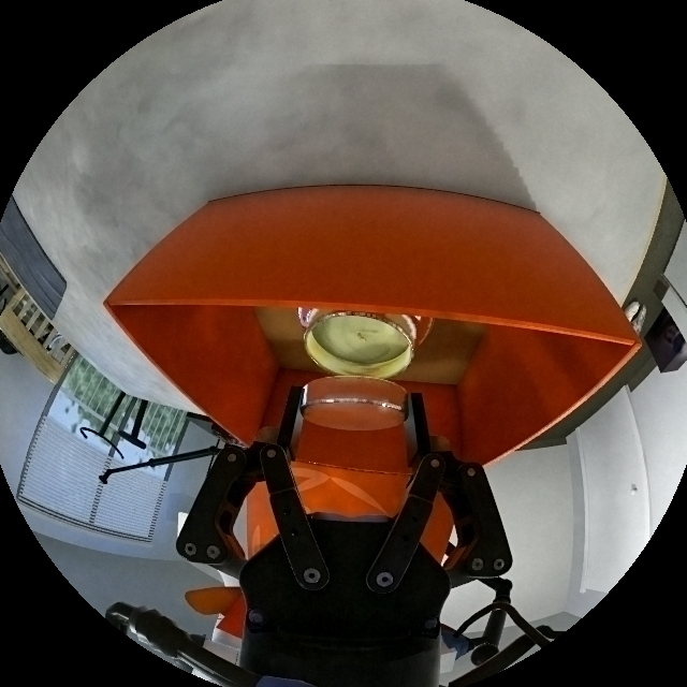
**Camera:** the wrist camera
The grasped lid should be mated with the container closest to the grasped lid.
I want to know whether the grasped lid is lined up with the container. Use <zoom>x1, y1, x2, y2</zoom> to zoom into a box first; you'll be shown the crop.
<zoom>270, 280, 460, 470</zoom>
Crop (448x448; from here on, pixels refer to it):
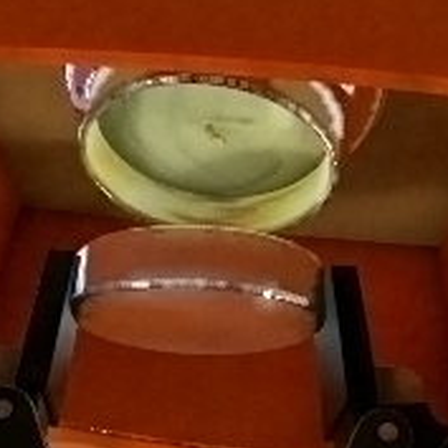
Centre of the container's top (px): (205, 173)
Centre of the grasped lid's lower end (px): (198, 276)
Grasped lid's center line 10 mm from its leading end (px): (196, 314)
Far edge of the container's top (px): (196, 238)
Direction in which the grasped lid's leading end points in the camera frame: [0.06, -0.85, 0.53]
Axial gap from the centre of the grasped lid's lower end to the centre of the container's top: 11 mm
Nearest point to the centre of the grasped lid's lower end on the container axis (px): (199, 214)
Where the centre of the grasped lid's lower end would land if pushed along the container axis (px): (203, 239)
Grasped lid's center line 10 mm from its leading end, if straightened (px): (192, 312)
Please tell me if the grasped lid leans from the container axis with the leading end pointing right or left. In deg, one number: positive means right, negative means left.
-6
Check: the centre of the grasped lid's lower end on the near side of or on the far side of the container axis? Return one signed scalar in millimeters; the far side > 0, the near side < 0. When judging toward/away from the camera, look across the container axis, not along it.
30
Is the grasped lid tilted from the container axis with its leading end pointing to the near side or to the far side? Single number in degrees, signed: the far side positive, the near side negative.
-6
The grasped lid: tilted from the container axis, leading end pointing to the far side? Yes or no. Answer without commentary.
No
